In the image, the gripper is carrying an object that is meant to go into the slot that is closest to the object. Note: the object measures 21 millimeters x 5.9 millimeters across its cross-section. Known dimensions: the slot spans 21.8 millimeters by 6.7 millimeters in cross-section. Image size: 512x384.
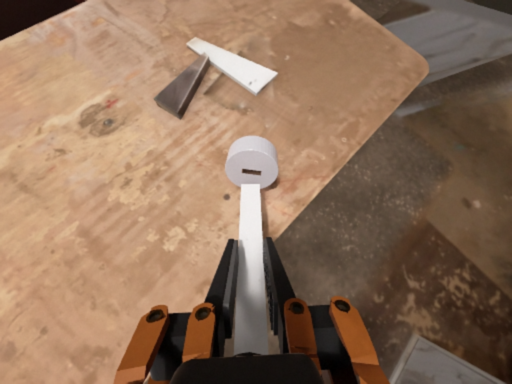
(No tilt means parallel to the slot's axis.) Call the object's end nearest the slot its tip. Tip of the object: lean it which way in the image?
Right
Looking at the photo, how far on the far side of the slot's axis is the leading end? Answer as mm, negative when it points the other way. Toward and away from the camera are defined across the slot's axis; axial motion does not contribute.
-1
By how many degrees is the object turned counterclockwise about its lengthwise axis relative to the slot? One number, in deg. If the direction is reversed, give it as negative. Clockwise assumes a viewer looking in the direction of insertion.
+8
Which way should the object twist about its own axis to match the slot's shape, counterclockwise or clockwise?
clockwise
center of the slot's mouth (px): (251, 172)
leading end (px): (250, 185)
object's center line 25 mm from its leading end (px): (250, 203)
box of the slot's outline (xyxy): [242, 168, 260, 175]
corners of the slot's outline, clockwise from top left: (243, 168), (260, 171), (259, 175), (242, 172)
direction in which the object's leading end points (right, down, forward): [-0.02, -0.75, 0.66]
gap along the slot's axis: 24 mm
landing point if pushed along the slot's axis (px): (251, 171)
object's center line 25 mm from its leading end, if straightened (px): (248, 203)
